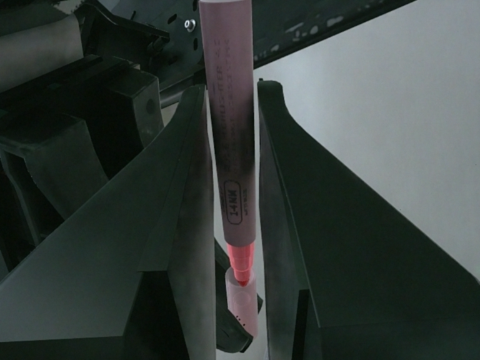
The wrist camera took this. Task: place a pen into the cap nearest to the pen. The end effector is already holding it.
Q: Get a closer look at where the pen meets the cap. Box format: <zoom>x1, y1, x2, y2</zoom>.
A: <zoom>170, 220, 280, 330</zoom>
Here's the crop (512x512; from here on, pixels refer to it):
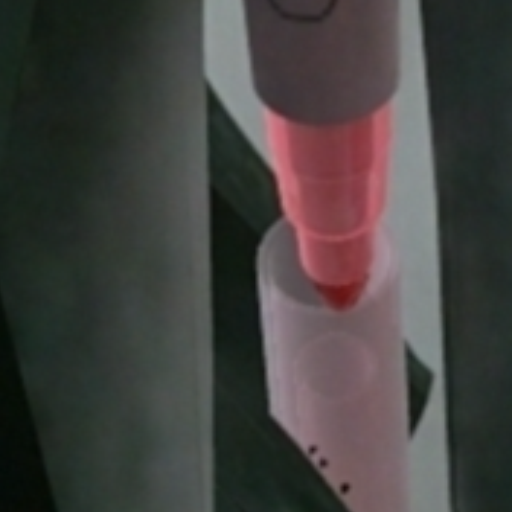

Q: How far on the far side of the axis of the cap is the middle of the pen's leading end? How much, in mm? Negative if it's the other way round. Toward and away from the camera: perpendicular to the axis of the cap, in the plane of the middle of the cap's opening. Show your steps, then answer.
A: Leading end at (340, 308), cap at (328, 257)
Gap along the axis ≈ 2.9 mm
Pushed straight in, it lands at (341, 330)
Its miss has a component of 73.9 px towards the camera
Scale that way ≈ 9.44 px/mm
Offset = 73.9 / 9.44 = 7.8 mm
So: -7.8

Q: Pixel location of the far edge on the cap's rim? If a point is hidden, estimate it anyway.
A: (325, 209)

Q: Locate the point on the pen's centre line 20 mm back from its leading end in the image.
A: (328, 137)

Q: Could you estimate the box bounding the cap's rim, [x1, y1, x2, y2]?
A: [268, 209, 389, 307]

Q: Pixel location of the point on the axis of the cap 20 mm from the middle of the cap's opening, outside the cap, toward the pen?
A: (317, 95)

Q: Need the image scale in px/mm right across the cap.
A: 11.3
